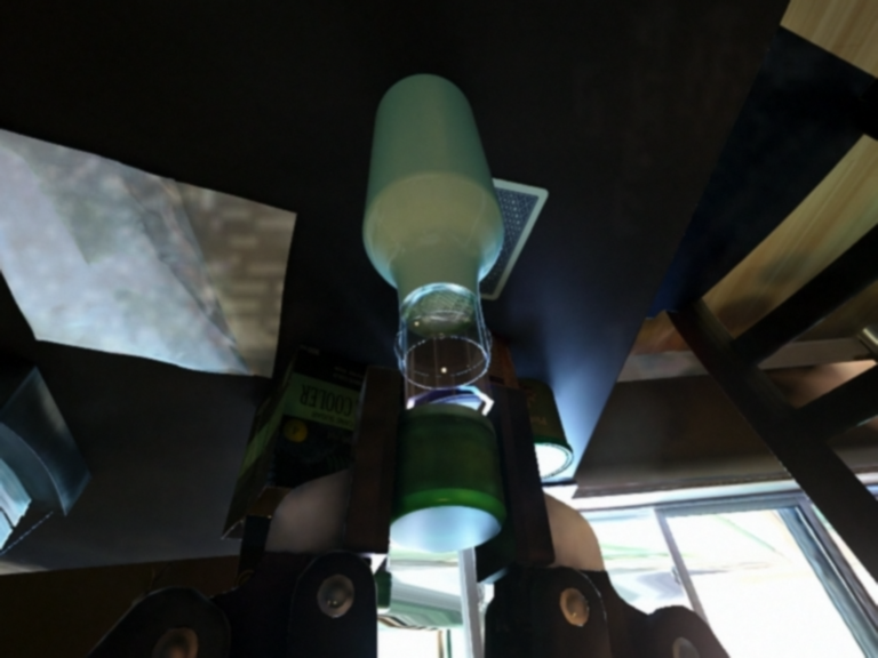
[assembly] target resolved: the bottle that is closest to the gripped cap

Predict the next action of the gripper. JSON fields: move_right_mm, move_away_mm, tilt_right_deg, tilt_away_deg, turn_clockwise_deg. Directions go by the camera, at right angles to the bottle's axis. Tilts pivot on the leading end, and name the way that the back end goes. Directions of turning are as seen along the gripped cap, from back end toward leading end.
{"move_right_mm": 2.9, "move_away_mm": -2.2, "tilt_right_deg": 0, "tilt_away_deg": 6, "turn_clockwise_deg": 0}
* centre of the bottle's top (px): (448, 409)
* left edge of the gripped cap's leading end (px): (381, 441)
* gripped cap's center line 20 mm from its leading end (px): (443, 527)
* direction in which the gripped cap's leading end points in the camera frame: [-0.05, -0.66, 0.74]
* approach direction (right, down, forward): [-0.06, -0.74, 0.67]
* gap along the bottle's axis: 6 mm
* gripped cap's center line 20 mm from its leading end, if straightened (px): (443, 531)
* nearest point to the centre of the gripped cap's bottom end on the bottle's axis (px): (450, 431)
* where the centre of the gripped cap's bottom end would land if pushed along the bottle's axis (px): (436, 415)
